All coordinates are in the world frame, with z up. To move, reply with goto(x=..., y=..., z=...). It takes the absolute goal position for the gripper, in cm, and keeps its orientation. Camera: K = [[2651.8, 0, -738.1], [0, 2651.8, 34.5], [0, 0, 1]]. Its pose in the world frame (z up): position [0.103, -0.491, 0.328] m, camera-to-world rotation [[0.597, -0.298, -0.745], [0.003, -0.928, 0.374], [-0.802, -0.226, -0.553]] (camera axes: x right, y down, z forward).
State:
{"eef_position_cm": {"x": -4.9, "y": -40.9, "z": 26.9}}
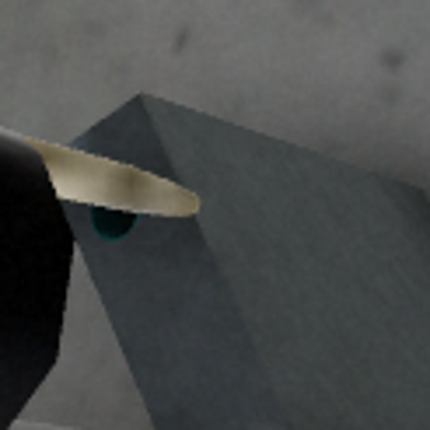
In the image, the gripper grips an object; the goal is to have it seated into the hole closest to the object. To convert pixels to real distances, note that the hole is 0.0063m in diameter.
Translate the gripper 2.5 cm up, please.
goto(x=-4.9, y=-40.9, z=29.4)
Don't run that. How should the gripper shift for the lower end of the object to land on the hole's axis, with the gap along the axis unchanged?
goto(x=-6.0, y=-40.7, z=26.9)
